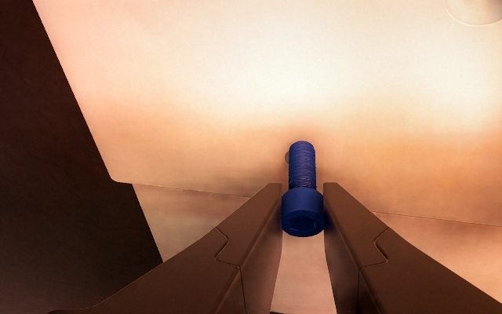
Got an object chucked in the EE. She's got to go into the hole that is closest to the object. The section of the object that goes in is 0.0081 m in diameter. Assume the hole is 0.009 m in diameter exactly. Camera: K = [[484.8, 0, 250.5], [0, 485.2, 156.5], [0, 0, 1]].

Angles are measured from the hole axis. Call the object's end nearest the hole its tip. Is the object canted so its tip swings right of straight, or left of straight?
Left
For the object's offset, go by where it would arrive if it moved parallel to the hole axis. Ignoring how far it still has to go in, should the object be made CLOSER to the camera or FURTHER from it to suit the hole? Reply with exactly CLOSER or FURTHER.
FURTHER
